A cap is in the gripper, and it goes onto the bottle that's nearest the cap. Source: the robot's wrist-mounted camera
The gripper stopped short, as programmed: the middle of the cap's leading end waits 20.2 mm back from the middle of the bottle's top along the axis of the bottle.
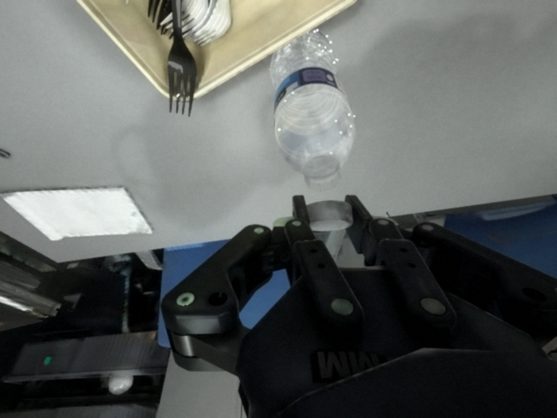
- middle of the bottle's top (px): (323, 179)
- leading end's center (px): (326, 207)
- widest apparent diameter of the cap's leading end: 49 px
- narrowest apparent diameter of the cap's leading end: 14 px
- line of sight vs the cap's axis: 73.4 deg
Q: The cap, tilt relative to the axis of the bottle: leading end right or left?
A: right
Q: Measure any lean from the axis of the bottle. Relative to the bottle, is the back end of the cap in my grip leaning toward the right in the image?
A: No
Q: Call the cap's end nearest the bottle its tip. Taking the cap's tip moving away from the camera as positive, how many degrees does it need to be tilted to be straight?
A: 22.6°
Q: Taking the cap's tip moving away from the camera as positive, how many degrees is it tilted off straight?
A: -22.6°
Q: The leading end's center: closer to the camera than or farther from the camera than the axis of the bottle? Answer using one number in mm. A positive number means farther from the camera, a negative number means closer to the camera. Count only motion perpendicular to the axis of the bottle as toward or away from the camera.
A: 4.5
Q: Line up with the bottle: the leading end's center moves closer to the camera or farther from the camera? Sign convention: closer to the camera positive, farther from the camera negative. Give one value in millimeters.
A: 4.5
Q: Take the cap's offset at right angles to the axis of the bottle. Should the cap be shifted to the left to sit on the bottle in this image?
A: No
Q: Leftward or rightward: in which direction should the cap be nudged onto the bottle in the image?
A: Rightward
